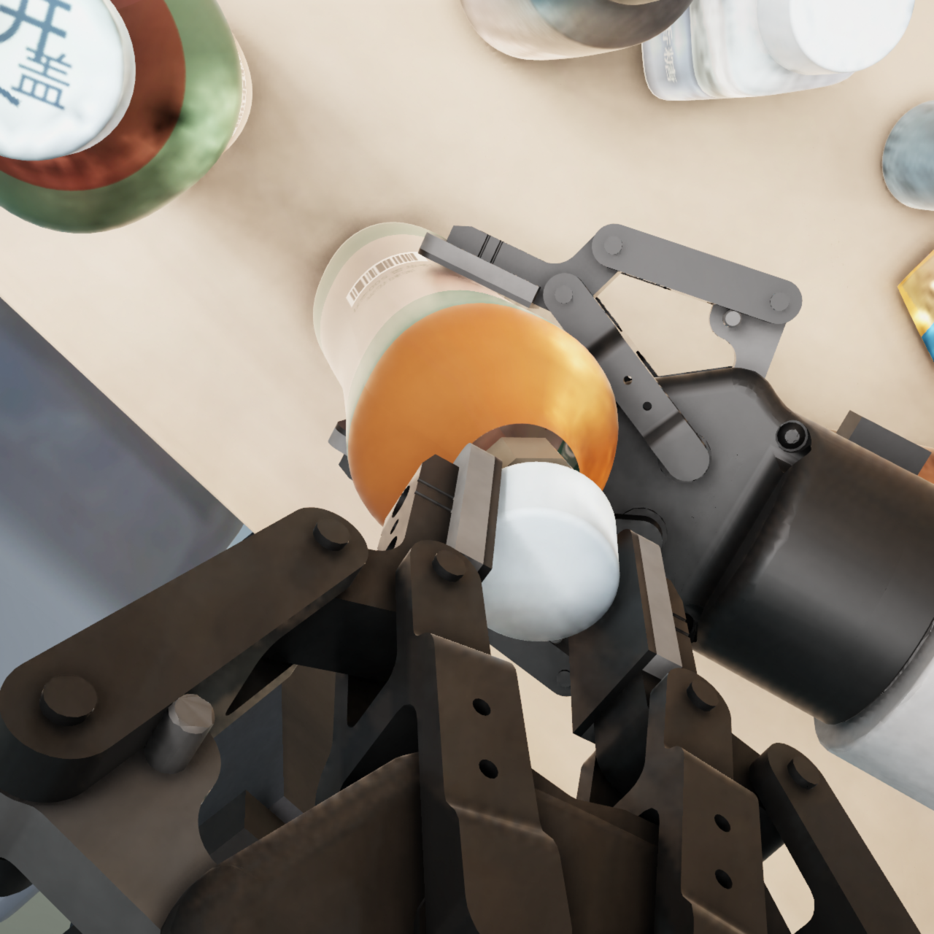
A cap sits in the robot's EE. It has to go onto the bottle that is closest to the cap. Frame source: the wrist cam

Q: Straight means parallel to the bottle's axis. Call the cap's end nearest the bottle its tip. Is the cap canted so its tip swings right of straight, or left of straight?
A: Right

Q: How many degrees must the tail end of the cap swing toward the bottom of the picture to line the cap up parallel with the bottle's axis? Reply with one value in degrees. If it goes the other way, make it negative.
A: -11

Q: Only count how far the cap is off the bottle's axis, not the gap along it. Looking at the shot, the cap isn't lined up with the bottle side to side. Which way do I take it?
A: Right
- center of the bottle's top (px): (534, 512)
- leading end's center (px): (537, 525)
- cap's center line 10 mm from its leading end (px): (536, 556)
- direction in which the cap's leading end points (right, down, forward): [0.08, -0.52, 0.85]
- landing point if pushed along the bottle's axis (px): (529, 512)
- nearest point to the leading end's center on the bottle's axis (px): (542, 525)
